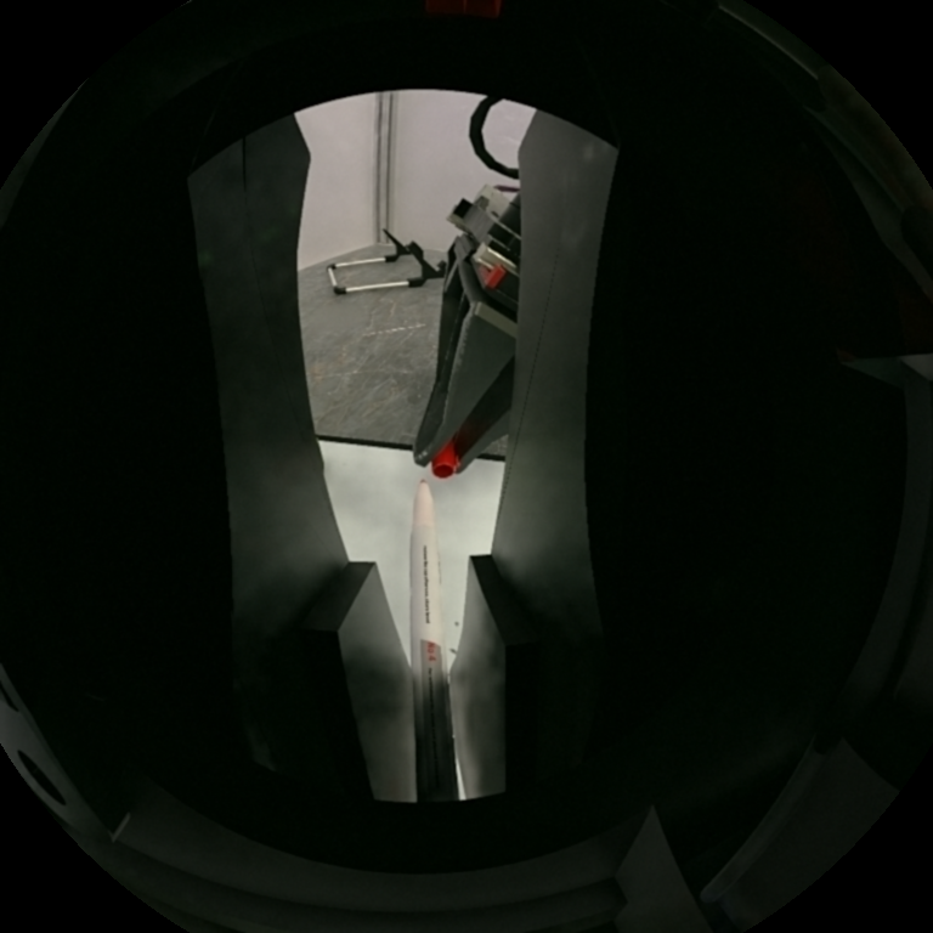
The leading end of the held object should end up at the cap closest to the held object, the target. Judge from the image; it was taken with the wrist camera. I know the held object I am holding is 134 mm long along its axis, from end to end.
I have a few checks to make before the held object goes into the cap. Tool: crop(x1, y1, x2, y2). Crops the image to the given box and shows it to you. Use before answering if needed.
crop(360, 420, 490, 550)
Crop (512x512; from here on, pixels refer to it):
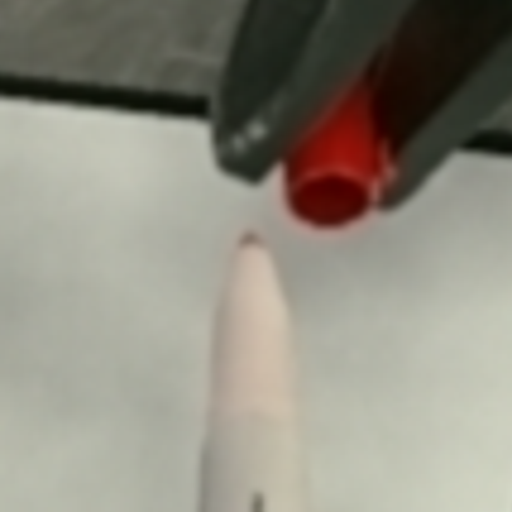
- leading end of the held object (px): (250, 236)
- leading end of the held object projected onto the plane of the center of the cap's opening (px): (249, 187)
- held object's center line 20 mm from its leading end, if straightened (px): (253, 385)
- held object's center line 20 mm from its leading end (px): (252, 359)
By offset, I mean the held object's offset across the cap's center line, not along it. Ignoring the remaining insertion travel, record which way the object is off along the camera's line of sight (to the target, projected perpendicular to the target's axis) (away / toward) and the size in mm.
Toward, 2.8 mm
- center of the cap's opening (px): (330, 200)
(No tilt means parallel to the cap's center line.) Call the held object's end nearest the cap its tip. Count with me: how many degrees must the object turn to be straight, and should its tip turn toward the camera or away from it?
11.1 degrees, toward the camera.
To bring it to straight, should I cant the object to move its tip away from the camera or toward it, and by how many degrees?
Tip toward the camera, 11.1°
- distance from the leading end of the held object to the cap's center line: 9.5 mm
